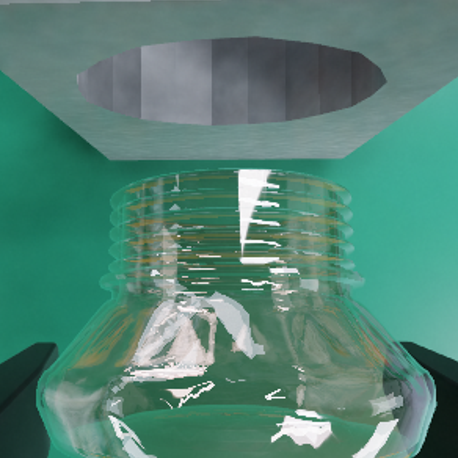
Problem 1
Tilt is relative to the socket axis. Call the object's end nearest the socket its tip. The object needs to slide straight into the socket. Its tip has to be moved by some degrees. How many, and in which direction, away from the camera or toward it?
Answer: 10 degrees, toward the camera.
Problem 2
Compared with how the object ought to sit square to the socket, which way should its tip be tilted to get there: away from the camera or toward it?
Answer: Toward it
